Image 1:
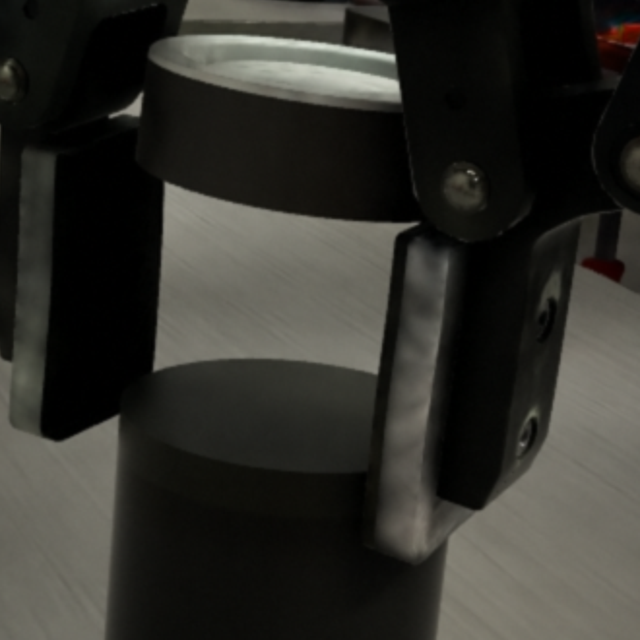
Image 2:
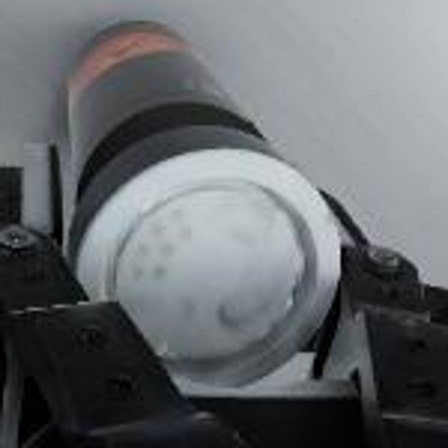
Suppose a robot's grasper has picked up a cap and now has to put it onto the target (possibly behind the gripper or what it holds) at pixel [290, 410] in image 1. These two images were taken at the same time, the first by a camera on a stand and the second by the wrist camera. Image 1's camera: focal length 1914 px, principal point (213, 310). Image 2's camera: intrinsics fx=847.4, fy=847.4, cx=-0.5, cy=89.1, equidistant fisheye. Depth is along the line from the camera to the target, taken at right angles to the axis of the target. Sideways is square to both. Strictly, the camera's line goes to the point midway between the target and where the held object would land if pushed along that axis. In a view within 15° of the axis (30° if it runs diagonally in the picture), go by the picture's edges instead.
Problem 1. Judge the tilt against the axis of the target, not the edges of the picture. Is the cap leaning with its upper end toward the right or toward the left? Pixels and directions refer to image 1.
Its upper end is leaning toward the right.

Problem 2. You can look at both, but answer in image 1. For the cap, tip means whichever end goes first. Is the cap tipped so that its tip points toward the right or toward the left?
Its tip points toward the left.

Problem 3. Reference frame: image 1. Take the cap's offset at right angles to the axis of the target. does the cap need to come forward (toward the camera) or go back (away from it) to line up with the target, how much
forward, 4.5 mm

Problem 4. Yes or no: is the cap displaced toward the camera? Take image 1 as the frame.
No
